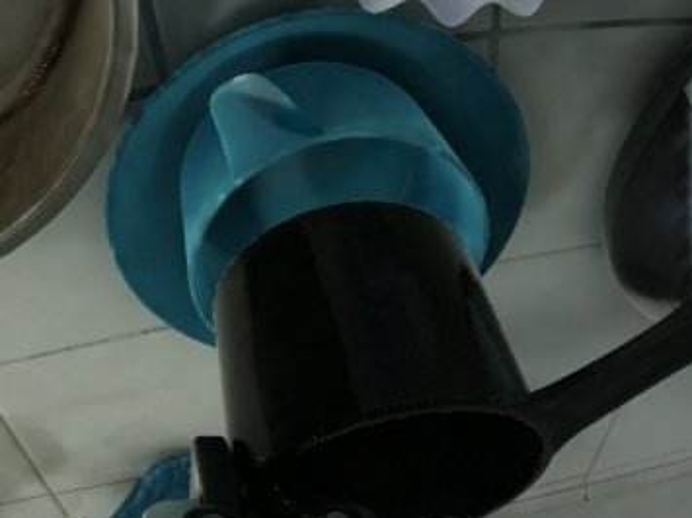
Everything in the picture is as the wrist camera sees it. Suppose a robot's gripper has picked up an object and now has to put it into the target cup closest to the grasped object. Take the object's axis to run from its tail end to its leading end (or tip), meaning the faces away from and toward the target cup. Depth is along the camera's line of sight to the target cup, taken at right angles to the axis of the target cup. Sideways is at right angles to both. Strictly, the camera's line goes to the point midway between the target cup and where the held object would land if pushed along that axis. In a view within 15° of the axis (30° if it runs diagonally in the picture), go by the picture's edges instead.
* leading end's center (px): (341,288)
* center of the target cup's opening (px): (344,264)
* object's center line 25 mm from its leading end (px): (362,365)
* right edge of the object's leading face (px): (462,252)
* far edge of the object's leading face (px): (365,353)
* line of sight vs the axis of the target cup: 46°
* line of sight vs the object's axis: 52°
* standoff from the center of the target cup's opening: 21.8 mm
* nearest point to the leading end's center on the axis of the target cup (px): (363,317)
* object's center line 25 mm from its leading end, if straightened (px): (365,359)
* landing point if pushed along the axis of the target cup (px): (322,235)

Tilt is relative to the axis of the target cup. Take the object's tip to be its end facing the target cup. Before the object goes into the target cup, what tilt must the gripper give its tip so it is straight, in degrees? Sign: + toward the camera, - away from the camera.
-5°

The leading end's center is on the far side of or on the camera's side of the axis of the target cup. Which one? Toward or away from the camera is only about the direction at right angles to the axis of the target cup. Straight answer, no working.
camera's side

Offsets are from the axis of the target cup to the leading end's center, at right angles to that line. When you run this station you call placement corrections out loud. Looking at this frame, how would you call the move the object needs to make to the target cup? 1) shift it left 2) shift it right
2

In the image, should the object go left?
No

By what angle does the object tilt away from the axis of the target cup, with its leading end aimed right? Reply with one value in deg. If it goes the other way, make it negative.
3

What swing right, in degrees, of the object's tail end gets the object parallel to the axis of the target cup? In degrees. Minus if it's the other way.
3
